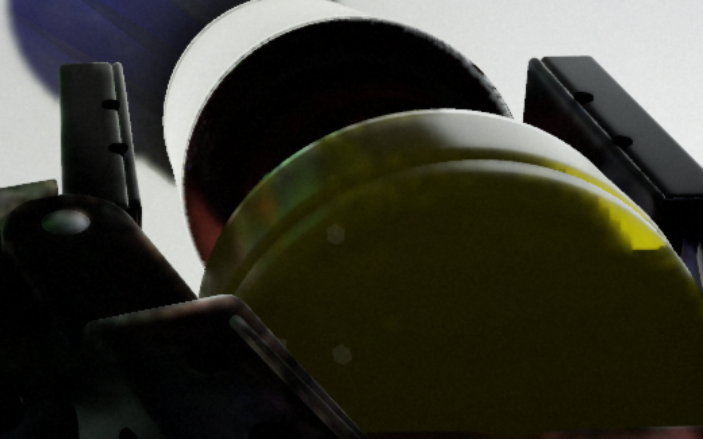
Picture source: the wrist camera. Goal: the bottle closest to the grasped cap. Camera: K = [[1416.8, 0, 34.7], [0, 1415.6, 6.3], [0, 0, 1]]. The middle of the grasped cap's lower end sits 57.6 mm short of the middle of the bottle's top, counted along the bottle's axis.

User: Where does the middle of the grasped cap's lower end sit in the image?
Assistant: (421, 316)

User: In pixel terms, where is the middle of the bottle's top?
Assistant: (386, 222)

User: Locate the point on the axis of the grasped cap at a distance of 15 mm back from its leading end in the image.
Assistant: (471, 418)

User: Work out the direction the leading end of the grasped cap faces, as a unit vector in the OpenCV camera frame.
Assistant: [0.00, -0.32, 0.95]

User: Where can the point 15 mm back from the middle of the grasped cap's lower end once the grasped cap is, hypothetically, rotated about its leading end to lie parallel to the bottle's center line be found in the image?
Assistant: (463, 368)

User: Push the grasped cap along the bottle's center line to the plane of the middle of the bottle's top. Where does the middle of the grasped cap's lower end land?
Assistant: (324, 196)

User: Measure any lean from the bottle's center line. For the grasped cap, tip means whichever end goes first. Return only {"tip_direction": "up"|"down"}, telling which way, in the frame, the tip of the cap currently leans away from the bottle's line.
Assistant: {"tip_direction": "up"}

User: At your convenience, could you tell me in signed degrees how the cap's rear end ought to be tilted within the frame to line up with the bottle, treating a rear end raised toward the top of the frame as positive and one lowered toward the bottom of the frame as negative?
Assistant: +16°

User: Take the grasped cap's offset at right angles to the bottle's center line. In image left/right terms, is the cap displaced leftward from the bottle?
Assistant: Yes

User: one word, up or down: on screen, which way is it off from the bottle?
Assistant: up
